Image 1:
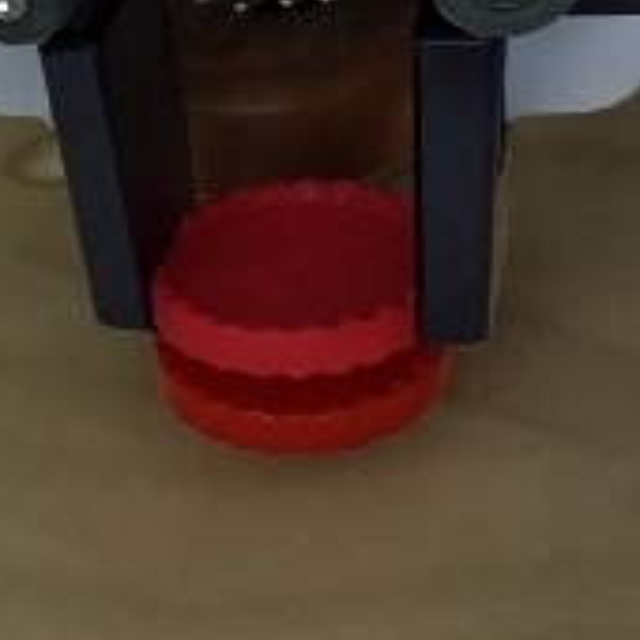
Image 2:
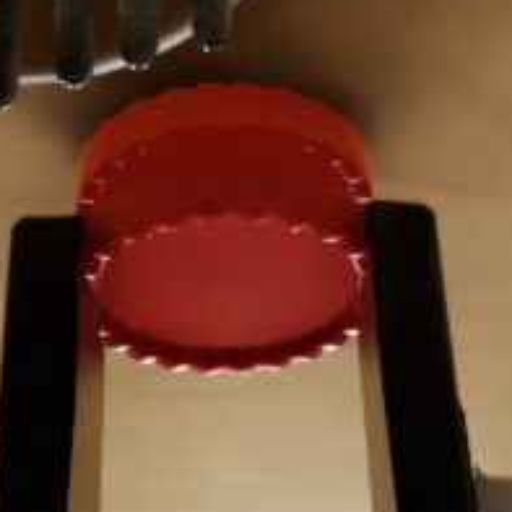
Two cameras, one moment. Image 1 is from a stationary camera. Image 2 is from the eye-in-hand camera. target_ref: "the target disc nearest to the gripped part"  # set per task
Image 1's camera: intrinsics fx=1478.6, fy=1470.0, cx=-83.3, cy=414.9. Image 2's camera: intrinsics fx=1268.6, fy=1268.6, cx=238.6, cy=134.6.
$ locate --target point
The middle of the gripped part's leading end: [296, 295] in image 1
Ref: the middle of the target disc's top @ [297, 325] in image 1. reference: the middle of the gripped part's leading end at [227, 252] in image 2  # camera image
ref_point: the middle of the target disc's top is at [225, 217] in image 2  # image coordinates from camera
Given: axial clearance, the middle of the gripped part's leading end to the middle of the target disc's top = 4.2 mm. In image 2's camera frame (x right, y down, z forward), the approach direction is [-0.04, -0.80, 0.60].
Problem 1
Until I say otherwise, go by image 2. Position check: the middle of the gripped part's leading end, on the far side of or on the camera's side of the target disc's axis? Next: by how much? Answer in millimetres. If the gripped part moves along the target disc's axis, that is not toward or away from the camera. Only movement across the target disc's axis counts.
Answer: 0 mm
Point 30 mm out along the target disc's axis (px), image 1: [287, 80]
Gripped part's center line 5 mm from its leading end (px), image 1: [294, 257]
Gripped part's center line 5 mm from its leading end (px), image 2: [227, 293]
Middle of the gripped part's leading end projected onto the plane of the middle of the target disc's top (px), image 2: [225, 218]
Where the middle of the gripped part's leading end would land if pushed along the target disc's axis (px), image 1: [298, 327]
